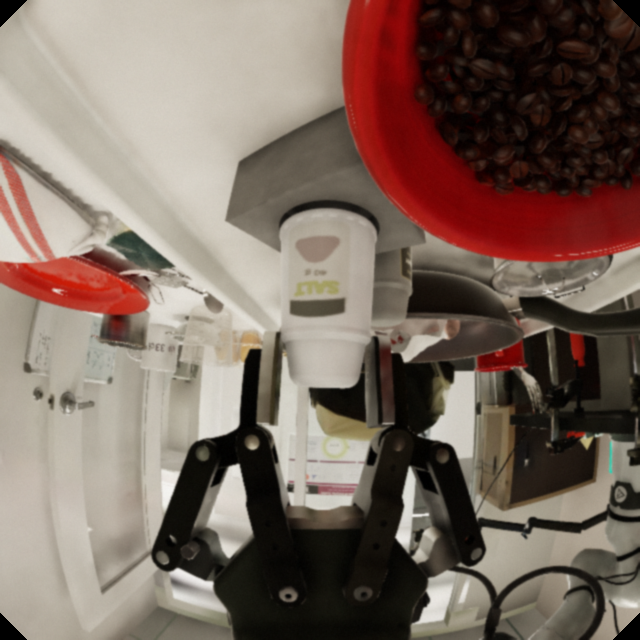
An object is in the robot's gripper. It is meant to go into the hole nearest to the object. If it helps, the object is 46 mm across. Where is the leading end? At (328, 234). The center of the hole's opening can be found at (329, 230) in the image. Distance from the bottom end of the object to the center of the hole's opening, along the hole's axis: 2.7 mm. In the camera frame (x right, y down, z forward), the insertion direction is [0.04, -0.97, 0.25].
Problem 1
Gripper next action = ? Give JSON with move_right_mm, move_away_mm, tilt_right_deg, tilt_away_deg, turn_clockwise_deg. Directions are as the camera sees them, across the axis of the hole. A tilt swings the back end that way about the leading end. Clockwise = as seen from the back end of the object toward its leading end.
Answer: {"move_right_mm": 0.4, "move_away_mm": 0.3, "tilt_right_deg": 0, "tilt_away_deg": -1, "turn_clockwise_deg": 0}
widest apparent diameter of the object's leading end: 97 px
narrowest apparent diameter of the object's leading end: 47 px
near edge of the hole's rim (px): (330, 200)
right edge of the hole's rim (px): (379, 232)
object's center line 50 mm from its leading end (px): (325, 338)
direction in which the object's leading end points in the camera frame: [0.03, -0.97, 0.23]
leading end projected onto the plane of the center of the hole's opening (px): (328, 229)
